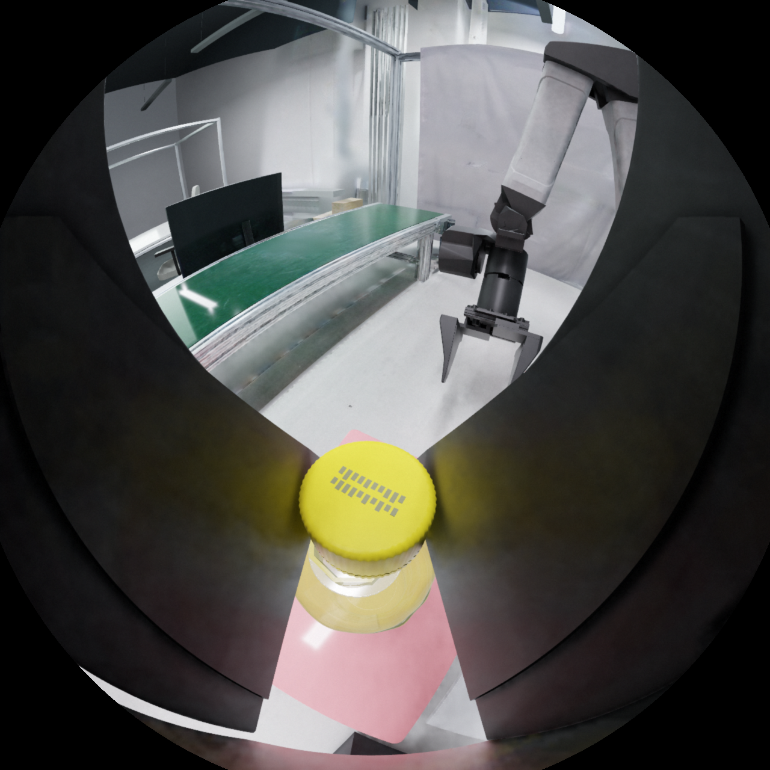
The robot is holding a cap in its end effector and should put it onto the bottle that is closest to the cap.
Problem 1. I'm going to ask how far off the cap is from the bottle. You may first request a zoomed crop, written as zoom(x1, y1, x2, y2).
zoom(270, 380, 490, 600)
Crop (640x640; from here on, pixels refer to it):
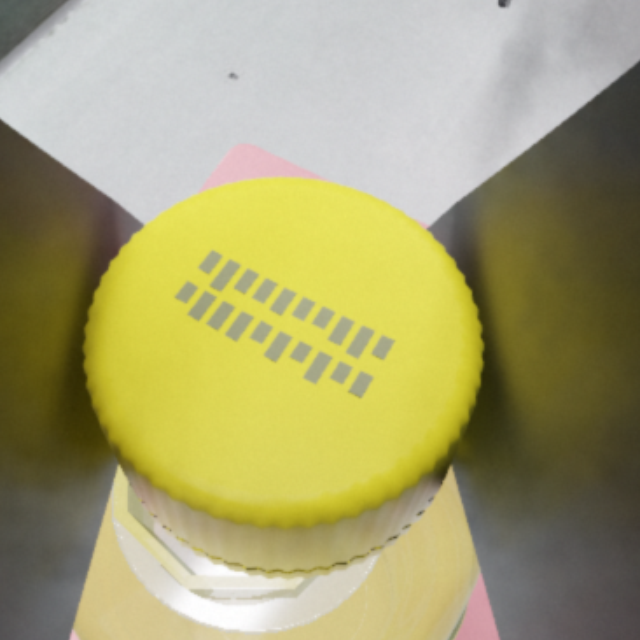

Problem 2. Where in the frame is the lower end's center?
[285, 420]

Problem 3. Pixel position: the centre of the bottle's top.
[237, 469]

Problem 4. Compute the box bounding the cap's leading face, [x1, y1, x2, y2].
[119, 281, 451, 579]

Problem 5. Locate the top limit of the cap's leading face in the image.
[289, 281]

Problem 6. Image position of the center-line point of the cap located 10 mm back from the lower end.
[284, 377]

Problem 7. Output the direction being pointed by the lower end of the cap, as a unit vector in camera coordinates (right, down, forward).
[-0.04, 0.76, 0.65]

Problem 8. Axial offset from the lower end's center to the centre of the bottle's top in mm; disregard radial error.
Hard to tell from nearly end-on: about 0 to 10 mm. A look from the side would settle it.

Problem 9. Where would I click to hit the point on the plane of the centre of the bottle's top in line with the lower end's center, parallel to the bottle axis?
[286, 432]

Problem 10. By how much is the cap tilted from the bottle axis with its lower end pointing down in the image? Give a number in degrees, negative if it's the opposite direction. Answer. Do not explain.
6

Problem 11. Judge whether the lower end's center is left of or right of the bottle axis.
right

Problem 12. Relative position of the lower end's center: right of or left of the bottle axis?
right

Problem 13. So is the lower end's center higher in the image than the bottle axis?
yes

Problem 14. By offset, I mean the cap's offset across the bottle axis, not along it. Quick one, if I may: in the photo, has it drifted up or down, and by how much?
Up, 4.1 mm

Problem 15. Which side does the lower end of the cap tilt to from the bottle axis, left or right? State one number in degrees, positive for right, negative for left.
-1

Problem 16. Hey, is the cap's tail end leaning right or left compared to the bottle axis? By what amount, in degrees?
1° right
